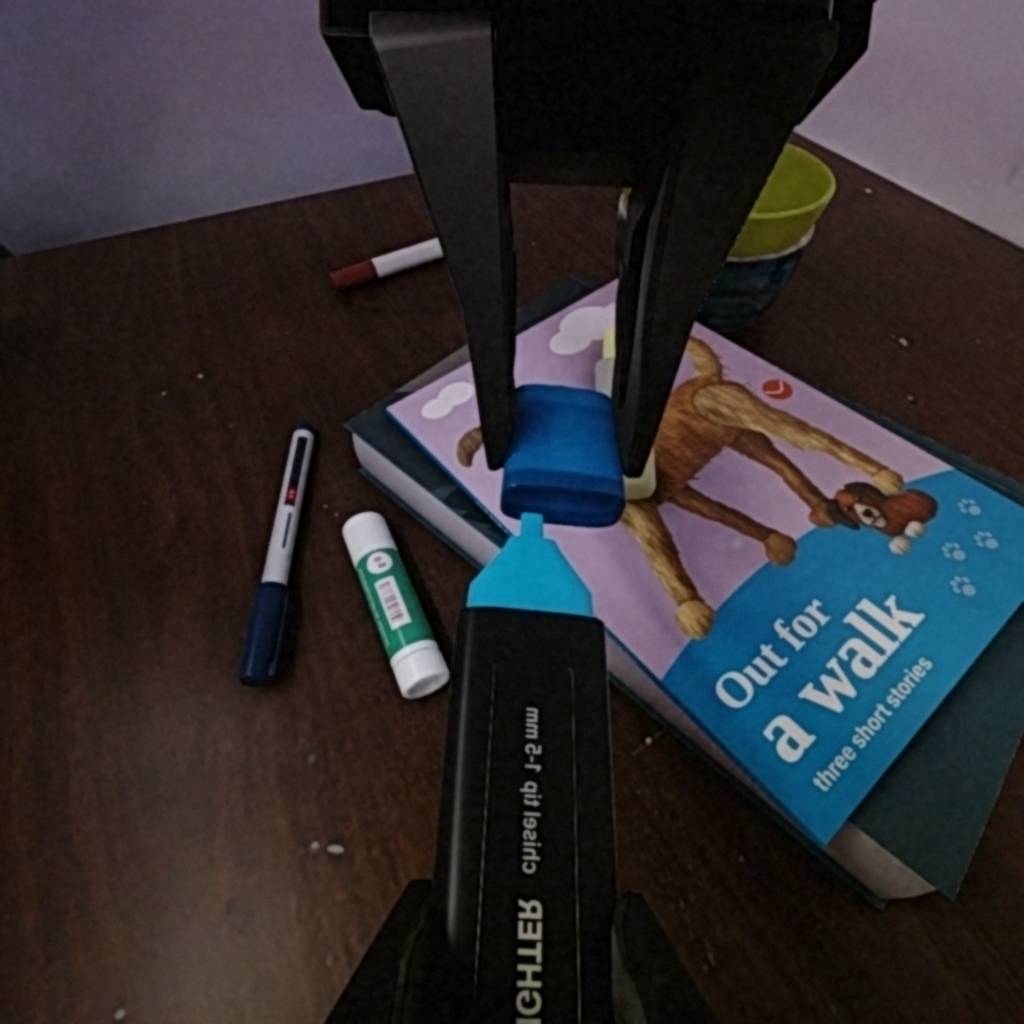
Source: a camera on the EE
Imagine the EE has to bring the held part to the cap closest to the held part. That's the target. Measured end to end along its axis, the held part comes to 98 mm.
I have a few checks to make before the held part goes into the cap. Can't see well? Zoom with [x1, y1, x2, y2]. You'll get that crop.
[360, 400, 650, 690]
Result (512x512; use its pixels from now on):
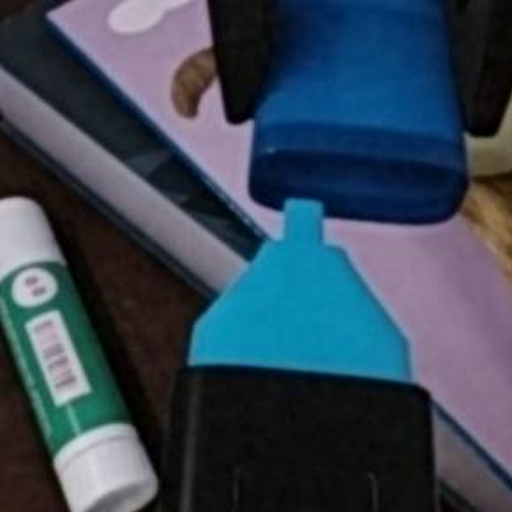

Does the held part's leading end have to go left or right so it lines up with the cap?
right

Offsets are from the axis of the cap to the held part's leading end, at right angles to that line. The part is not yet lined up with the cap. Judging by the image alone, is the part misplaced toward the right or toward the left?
Toward the left

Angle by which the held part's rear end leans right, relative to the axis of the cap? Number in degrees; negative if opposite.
0

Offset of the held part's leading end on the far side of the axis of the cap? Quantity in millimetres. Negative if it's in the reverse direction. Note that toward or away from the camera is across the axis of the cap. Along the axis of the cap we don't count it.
-2.1

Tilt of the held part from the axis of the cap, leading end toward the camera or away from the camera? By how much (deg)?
toward, 1 deg

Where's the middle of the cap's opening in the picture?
(357, 189)

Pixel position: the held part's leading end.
(303, 199)

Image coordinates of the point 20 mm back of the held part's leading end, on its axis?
(300, 351)

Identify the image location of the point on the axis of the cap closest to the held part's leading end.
(357, 210)

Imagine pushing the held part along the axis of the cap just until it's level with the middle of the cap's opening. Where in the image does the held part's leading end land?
(304, 178)

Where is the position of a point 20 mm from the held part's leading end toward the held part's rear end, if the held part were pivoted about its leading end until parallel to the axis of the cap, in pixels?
(300, 350)

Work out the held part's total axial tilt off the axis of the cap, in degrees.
1 deg
